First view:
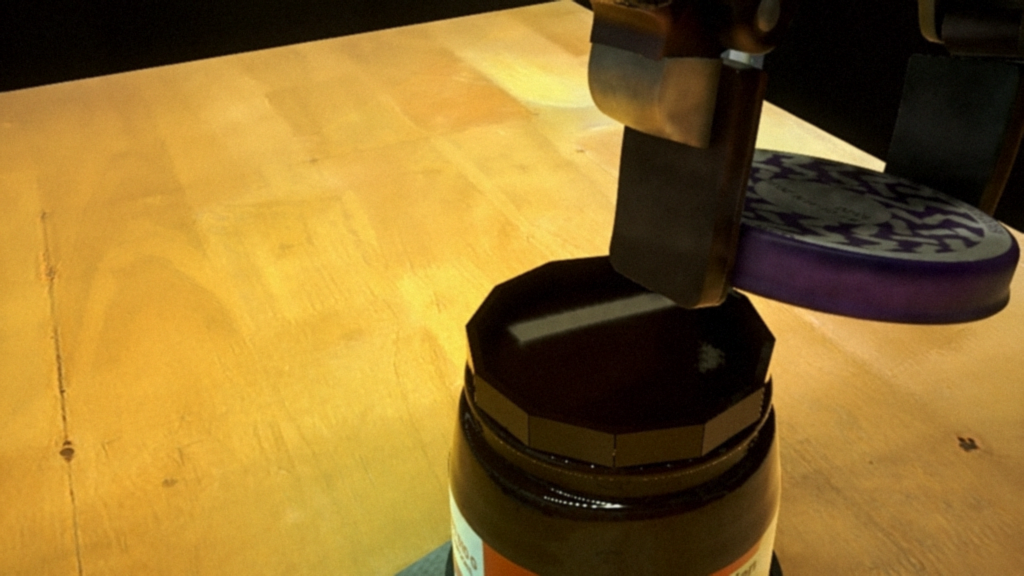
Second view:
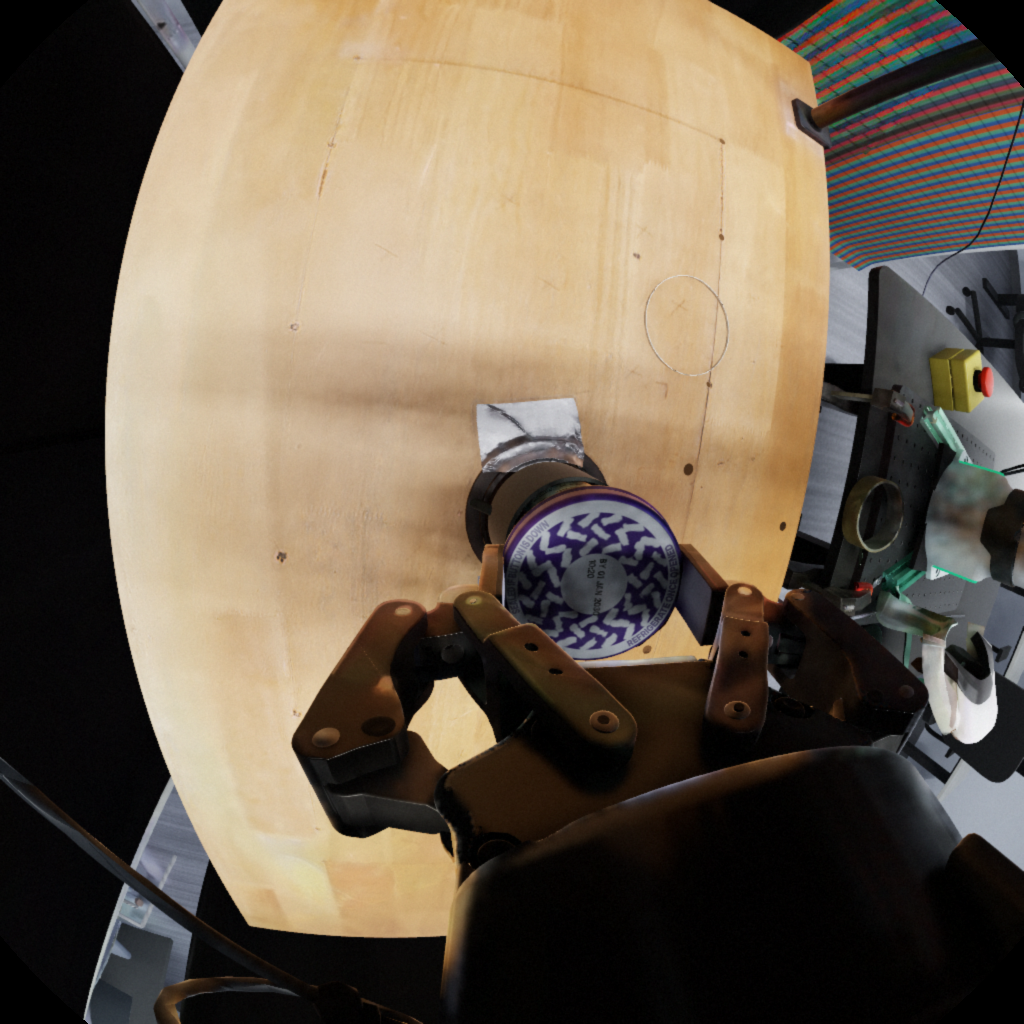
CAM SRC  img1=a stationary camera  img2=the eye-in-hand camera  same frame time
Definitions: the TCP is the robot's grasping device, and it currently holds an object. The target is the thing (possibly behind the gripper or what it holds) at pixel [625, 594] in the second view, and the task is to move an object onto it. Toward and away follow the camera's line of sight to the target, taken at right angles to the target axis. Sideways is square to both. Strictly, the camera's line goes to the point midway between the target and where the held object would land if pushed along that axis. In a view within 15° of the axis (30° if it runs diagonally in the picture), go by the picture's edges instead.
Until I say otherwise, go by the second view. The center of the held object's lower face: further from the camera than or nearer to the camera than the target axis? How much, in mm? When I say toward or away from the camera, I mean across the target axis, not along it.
nearer, 33.5 mm
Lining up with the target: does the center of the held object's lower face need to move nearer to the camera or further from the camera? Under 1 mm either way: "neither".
further
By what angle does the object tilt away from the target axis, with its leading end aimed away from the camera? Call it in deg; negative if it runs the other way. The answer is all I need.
7
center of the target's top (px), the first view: [618, 331]
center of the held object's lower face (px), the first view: [809, 246]
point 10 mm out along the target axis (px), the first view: [620, 288]
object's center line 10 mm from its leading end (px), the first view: [823, 193]
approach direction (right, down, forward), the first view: [0.03, 0.84, 0.54]
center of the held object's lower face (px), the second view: [590, 574]
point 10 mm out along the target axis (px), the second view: [635, 604]
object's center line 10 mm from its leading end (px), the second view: [594, 586]
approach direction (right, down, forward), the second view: [-0.22, -0.25, 0.94]
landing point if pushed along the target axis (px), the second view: [571, 555]
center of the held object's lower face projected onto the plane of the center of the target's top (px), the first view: [794, 338]
